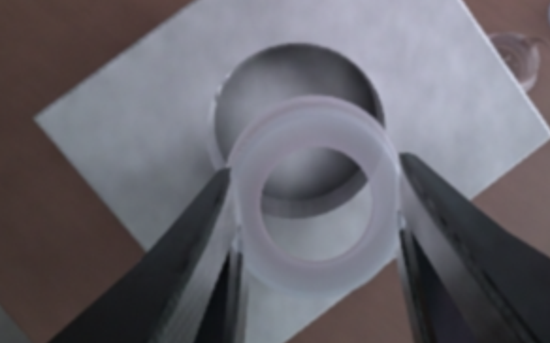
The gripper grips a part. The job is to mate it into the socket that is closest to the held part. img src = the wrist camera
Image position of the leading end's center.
(314, 183)
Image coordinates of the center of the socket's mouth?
(297, 132)
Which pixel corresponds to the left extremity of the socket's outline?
(207, 144)
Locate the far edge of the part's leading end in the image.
(324, 274)
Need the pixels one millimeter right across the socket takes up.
3.9
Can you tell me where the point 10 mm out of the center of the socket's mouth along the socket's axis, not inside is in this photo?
(298, 143)
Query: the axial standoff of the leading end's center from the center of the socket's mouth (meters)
0.0049
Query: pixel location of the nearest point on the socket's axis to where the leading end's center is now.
(297, 137)
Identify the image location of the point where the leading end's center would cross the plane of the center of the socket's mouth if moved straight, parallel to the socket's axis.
(313, 176)
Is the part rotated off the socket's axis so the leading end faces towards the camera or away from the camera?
Away
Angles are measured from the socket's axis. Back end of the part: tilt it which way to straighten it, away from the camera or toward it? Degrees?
Away from the camera, 8°
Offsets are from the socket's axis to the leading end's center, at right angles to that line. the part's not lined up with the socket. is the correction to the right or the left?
to the left
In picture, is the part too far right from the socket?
Yes
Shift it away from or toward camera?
Toward
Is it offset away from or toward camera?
Away
